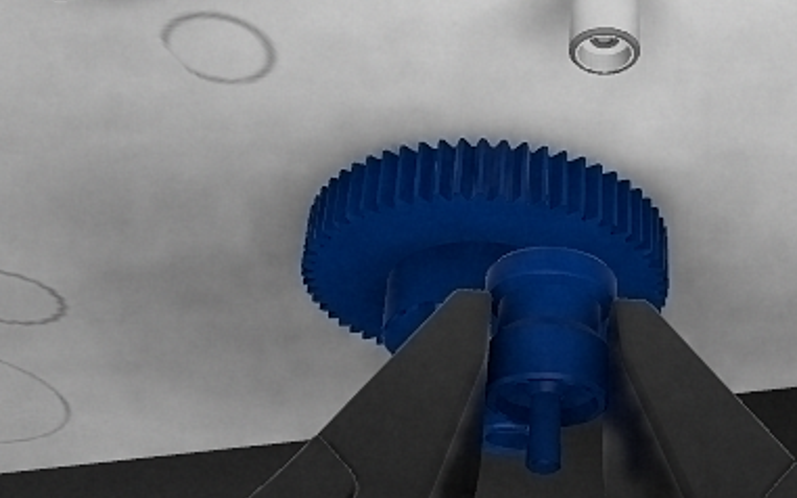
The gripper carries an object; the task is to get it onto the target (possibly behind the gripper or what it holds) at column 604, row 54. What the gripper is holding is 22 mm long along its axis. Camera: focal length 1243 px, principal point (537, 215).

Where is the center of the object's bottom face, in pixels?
(551, 278)

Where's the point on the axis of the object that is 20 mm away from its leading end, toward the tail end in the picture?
(544, 447)

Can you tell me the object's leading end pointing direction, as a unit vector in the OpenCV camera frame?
[0.04, -0.84, 0.54]

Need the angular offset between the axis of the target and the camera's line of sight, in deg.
51°

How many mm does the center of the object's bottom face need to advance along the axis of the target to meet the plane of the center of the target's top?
26.6 mm

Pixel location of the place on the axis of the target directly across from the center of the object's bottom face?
(602, 250)

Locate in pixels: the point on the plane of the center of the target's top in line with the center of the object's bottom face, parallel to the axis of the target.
(558, 86)

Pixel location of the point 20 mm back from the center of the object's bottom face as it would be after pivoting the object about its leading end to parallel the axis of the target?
(545, 449)

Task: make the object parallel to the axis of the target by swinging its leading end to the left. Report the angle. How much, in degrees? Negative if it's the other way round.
0

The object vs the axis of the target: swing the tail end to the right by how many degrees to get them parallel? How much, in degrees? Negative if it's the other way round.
0

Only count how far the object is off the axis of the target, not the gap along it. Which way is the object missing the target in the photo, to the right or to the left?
It's missing it to the left.

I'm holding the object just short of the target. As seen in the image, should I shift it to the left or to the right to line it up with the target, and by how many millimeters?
To the right, 5.5 mm

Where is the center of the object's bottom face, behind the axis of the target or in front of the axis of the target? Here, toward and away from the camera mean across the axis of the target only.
behind

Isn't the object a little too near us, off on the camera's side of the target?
No
